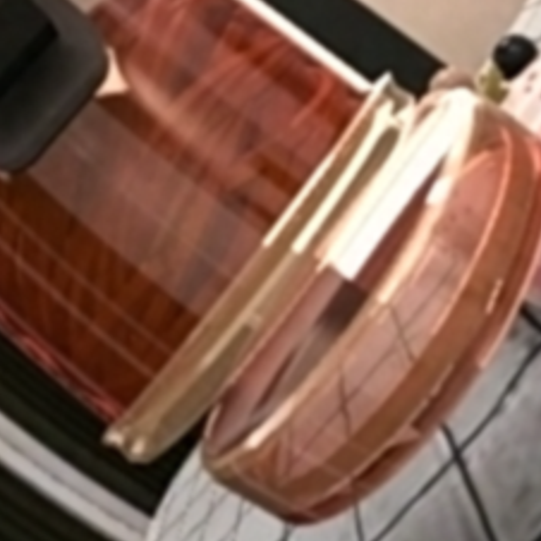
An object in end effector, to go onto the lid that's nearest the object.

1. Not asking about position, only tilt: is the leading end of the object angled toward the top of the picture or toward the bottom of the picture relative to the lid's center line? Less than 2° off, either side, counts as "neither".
down

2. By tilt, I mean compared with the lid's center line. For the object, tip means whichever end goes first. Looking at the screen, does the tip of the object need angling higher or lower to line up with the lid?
Higher
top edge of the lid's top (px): (446, 89)
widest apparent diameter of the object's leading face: 461 px
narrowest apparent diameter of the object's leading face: 50 px
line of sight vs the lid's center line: 81°

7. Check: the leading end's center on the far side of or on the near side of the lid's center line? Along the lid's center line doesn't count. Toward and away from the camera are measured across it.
far side
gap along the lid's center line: 4.4 mm
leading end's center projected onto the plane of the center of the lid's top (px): (293, 293)
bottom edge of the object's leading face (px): (140, 449)
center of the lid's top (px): (324, 270)

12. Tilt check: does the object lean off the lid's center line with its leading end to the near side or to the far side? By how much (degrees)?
near side, 1°
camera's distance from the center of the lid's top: 10.4 cm
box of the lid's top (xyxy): [197, 85, 470, 469]
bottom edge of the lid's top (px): (196, 452)
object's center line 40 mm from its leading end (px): (104, 143)
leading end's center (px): (273, 279)

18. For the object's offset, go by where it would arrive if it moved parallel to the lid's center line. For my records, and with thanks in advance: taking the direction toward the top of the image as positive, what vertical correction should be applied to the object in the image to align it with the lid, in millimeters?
+6.3 mm

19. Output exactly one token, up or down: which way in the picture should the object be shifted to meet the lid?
up
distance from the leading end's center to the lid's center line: 15.8 mm
